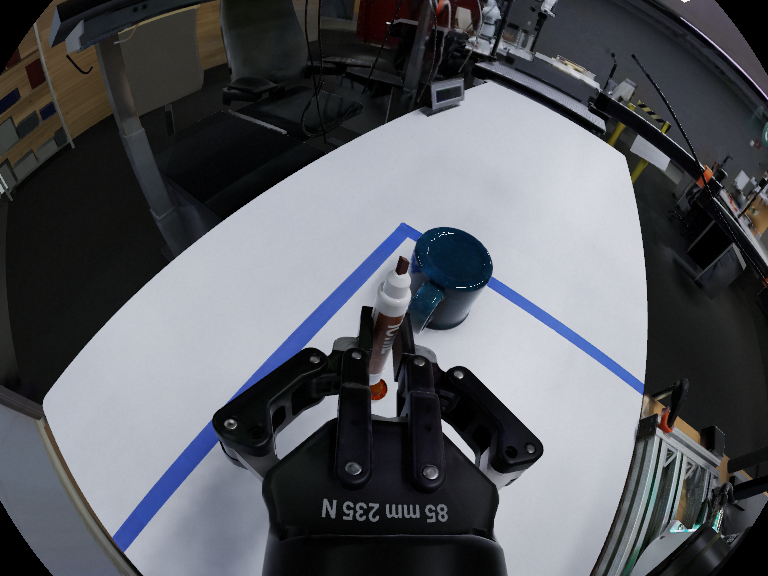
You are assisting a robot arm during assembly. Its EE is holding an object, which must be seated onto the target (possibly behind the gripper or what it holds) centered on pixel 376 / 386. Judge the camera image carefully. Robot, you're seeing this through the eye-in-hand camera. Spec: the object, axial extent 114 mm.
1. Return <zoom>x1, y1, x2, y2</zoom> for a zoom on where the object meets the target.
<zoom>310, 350, 410, 450</zoom>
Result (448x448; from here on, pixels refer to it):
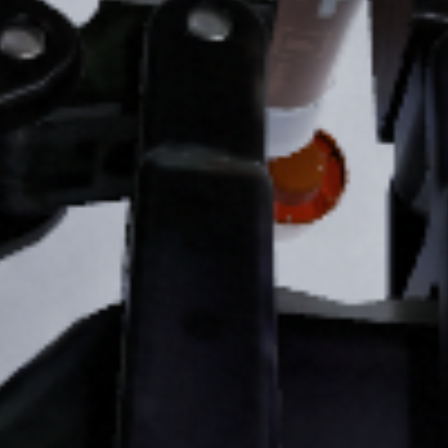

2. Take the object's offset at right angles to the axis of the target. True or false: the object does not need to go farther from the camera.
True

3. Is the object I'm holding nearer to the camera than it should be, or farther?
It's farther than it should be.

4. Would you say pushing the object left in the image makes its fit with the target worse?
Yes

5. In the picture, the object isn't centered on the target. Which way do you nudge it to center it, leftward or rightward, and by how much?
Rightward, 7.7 mm

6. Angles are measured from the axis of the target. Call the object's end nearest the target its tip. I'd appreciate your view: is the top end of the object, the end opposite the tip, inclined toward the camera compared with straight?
No

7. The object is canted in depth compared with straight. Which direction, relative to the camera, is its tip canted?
Toward the camera

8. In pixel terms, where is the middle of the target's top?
(296, 163)

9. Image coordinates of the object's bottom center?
(265, 110)

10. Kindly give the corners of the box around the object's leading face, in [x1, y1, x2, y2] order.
[211, 62, 319, 159]

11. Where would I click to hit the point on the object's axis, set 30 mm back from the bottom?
(294, 17)

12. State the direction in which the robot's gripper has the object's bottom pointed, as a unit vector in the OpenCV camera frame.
[-0.18, 0.68, 0.71]

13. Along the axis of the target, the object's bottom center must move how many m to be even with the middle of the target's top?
Hard to tell from this far: probably 0.0000 to 0.0190 m. A closer look would settle it.

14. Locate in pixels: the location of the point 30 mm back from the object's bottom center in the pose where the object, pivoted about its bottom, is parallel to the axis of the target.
(283, 47)

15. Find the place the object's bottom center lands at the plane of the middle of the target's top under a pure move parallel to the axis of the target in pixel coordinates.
(263, 118)

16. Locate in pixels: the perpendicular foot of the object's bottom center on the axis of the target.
(299, 156)
